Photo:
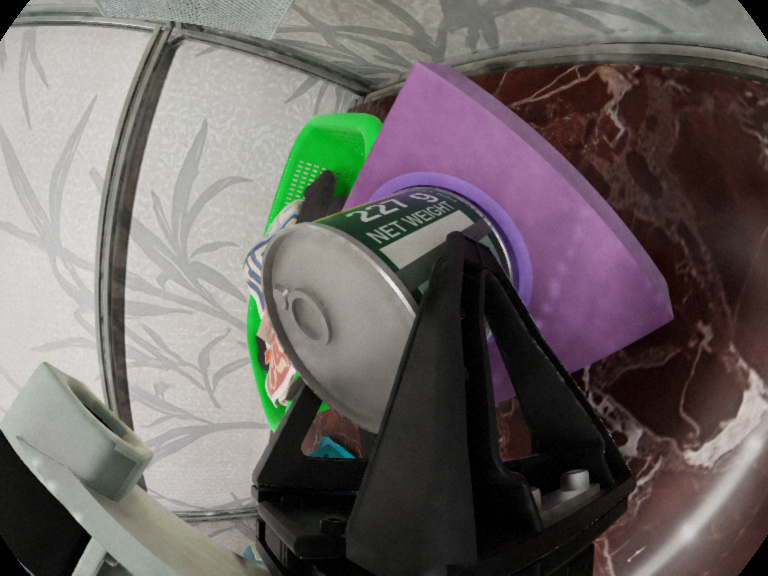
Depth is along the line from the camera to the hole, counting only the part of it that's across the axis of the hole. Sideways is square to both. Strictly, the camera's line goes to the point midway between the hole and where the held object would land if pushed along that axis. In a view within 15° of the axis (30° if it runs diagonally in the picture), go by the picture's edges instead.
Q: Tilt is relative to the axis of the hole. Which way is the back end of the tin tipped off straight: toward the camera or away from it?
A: The back end is tipped toward the camera.
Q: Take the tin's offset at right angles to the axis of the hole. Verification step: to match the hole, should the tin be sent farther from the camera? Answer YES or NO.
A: YES
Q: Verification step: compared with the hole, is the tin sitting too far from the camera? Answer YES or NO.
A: NO
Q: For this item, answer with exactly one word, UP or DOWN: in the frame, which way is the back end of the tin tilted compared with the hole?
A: UP
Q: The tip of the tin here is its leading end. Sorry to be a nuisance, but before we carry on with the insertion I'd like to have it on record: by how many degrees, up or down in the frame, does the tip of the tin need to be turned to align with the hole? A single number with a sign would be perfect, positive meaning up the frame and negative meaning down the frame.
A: +6°
